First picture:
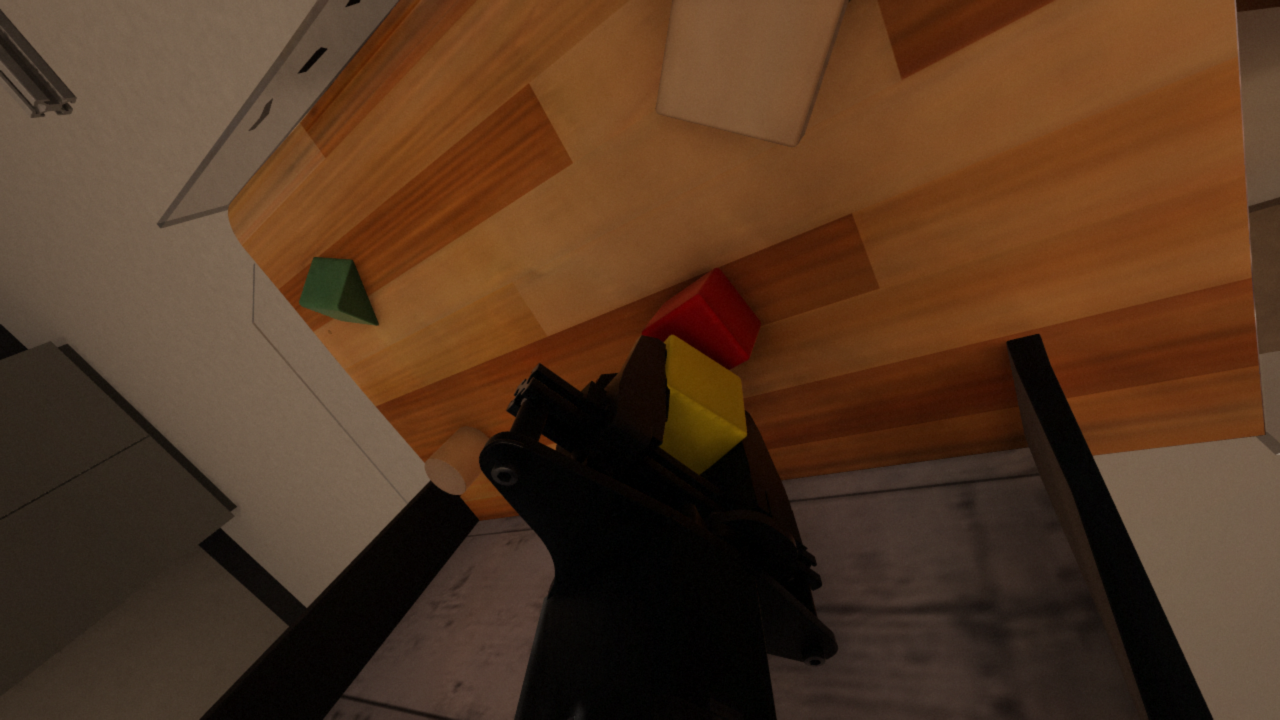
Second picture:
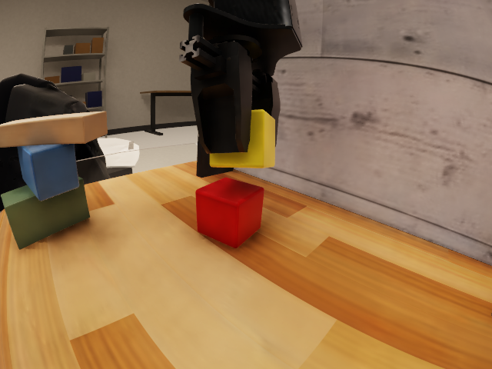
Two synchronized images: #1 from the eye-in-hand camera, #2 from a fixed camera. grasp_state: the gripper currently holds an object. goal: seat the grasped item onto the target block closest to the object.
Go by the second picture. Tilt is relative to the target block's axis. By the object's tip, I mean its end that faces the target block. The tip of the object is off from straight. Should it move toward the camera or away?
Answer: away

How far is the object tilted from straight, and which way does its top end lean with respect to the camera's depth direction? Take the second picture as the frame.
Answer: 15 degrees, top end away from the camera

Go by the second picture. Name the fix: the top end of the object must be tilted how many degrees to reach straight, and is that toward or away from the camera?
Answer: 15 degrees toward the camera

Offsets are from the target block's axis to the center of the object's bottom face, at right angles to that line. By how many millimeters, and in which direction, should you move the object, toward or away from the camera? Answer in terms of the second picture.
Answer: 1.6 mm toward the camera

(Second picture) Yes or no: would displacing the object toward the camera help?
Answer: Yes

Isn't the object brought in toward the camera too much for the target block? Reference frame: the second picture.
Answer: No

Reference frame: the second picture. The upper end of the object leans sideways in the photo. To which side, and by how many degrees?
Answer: Left, 3°

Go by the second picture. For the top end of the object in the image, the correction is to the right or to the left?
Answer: right

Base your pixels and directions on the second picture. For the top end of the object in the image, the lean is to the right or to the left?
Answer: left

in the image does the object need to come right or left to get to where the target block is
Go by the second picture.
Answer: left
